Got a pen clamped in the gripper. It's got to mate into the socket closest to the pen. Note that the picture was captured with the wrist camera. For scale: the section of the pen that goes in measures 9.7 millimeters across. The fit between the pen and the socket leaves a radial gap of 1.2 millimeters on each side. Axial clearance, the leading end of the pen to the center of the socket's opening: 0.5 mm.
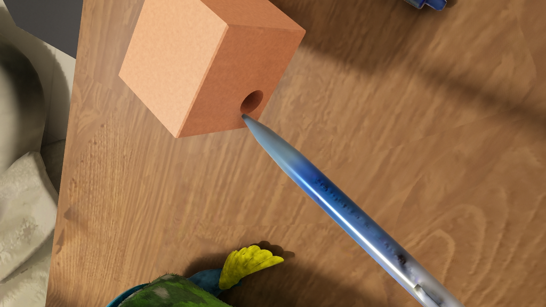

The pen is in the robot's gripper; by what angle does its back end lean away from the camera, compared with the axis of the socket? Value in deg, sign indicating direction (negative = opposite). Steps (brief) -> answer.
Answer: Leading end at [243, 115]
50 mm back along its center line: [328, 196]
If it were straight, that would be at [328, 198]
The difference has a component of 0.8 px toward the camera
At about 0.73 px/mm, that's 0.8 / 0.73 = 1.1 mm
Its back end leans asin(1.1 / 50) = 1° that way, so its leading end points away from the camera
Answer: -1

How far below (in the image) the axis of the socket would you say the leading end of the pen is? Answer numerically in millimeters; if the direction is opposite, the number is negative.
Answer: 6.3

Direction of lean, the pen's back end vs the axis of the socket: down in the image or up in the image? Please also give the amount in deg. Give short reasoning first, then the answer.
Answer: Leading end at [243, 115]
50 mm back along its center line: [328, 196]
If it were straight, that would be at [328, 198]
The difference has a component of 1.6 px up in the image
At about 2.71 px/mm, that's 1.6 / 2.71 = 0.6 mm
Its back end leans asin(0.6 / 50) = 1° that way, so its leading end points down in the image
Answer: up, 1 degree

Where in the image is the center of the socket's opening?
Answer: [251, 102]

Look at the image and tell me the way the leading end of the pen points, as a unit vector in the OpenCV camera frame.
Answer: [-0.65, -0.63, 0.42]

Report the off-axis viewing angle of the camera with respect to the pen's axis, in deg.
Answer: 60 degrees

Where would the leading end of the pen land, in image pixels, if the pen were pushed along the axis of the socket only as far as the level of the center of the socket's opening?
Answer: [242, 114]
